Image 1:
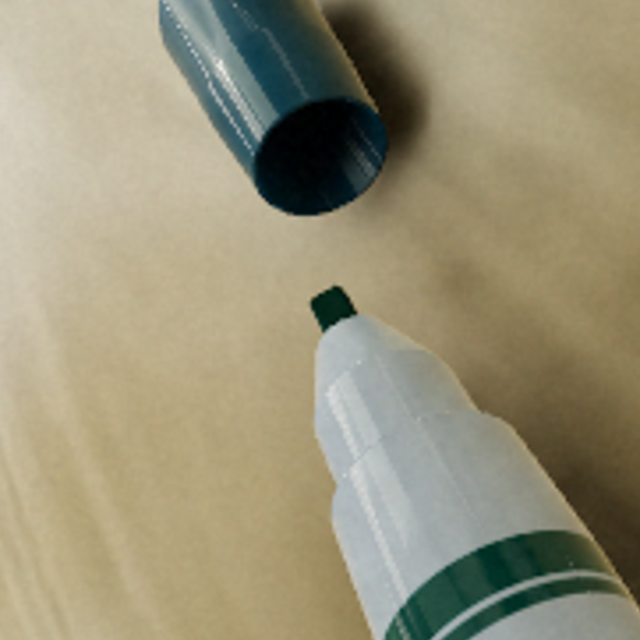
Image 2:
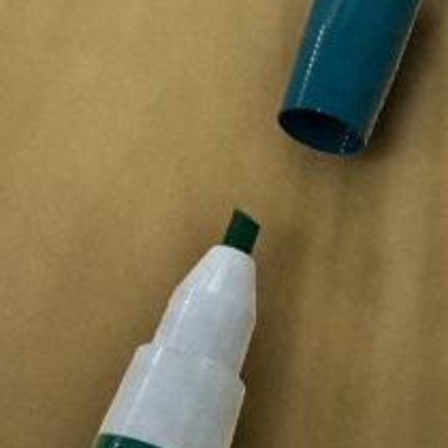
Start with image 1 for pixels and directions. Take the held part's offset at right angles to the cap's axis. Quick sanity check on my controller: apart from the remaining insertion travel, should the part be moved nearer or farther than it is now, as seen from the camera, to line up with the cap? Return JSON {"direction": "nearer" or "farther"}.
{"direction": "nearer"}
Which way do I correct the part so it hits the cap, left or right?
right
